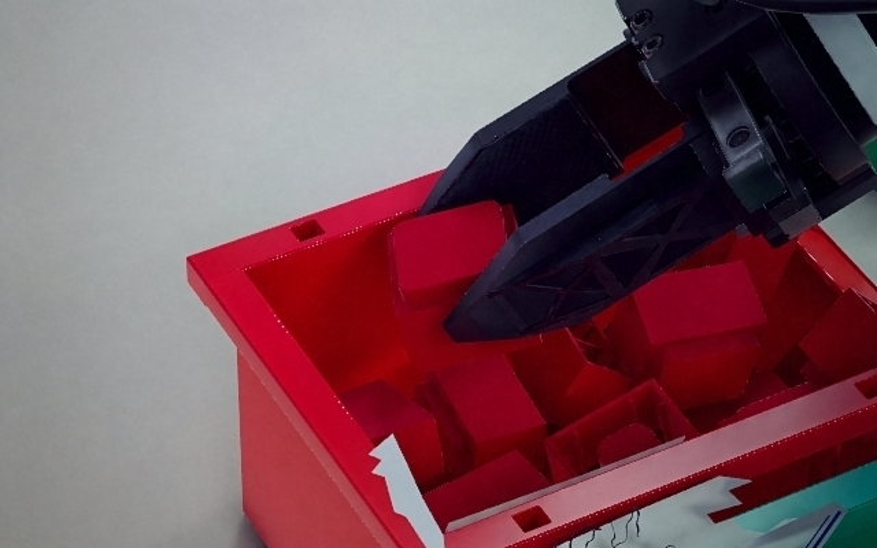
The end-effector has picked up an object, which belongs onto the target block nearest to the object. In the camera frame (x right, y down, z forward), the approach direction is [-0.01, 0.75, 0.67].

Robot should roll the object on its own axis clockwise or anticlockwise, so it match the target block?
anticlockwise
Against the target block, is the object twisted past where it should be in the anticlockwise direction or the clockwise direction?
clockwise
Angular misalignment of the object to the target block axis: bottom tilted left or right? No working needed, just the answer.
right
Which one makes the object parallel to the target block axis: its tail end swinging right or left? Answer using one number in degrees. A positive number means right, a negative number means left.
14
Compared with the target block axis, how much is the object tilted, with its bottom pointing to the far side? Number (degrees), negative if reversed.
-1
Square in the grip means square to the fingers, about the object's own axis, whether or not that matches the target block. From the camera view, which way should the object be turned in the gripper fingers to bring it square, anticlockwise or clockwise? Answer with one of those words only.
anticlockwise
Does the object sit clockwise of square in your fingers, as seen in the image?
Yes
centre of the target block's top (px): (485, 392)
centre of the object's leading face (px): (472, 317)
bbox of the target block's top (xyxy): [425, 341, 547, 444]
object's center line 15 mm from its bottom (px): (457, 271)
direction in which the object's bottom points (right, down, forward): [0.24, 0.74, 0.63]
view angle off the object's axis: 50°
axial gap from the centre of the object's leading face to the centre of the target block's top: 25 mm
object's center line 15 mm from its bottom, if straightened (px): (473, 270)
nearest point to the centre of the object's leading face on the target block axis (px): (487, 316)
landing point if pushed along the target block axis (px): (470, 393)
